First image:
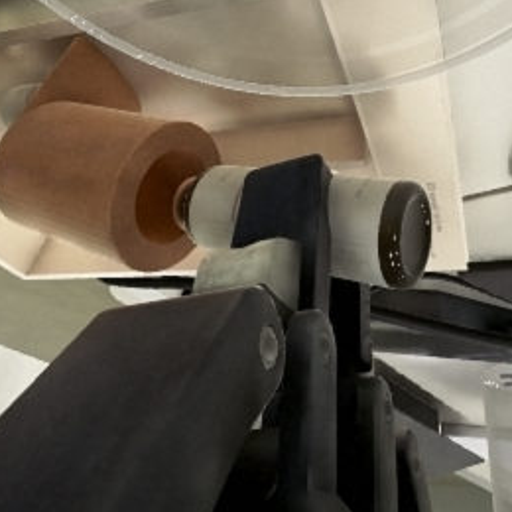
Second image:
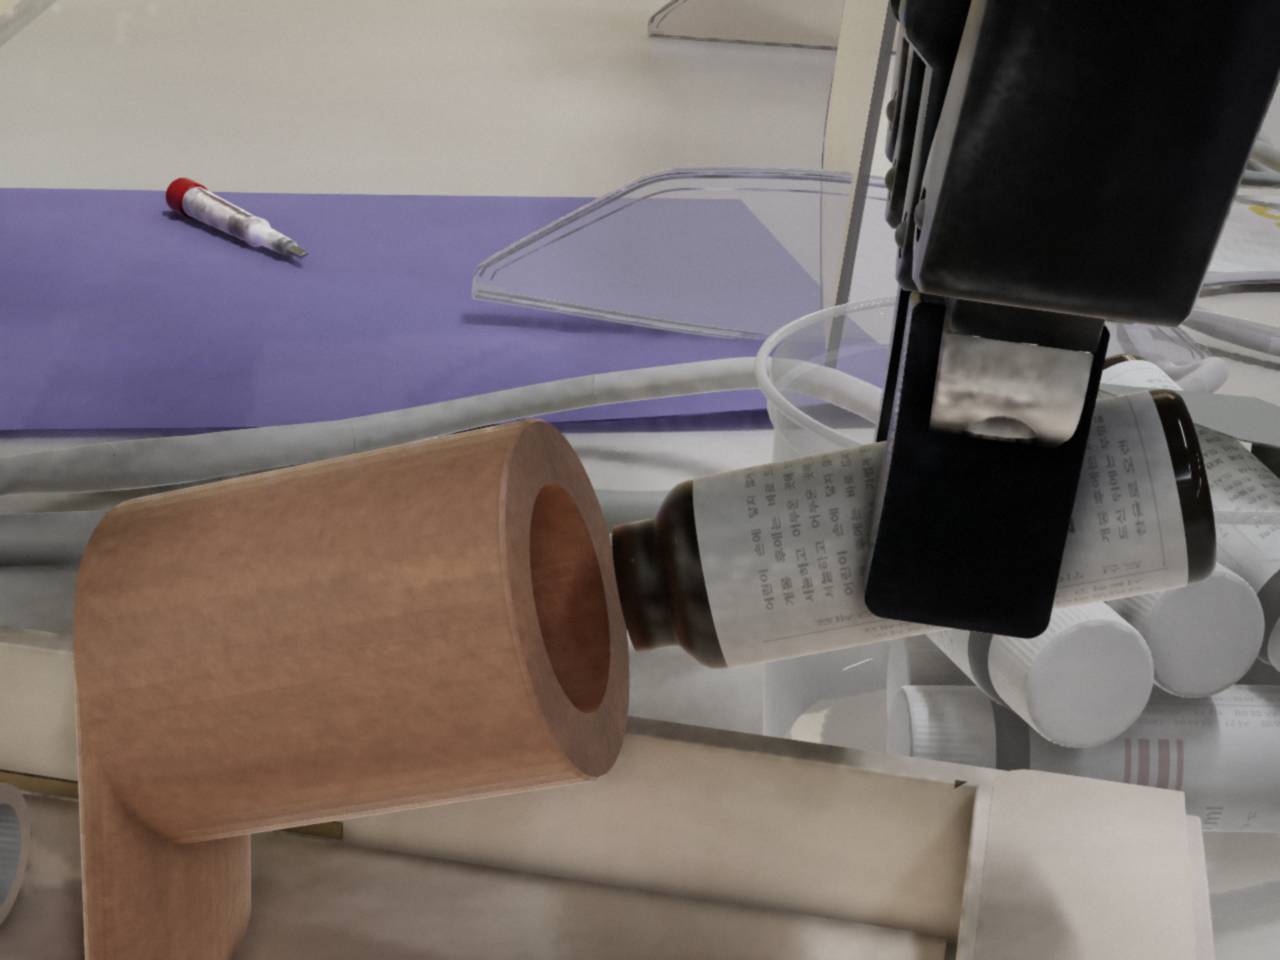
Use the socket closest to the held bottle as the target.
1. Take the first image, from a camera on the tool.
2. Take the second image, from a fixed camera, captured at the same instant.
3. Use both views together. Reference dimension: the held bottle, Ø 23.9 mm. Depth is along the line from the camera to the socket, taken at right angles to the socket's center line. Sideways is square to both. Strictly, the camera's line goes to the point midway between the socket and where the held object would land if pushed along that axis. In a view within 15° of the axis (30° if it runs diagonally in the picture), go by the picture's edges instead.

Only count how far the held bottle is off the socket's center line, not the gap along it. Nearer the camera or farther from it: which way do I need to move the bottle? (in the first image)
Nearer the camera.

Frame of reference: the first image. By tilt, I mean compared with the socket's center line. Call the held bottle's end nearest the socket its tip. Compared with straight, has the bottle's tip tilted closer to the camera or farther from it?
Farther from the camera.

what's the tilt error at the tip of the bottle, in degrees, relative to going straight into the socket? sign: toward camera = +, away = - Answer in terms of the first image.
-6°

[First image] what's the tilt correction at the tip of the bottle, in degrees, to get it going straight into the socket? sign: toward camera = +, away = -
+6°

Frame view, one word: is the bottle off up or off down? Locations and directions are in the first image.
down

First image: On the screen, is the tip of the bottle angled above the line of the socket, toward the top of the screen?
No

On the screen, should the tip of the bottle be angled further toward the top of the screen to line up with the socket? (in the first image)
Yes
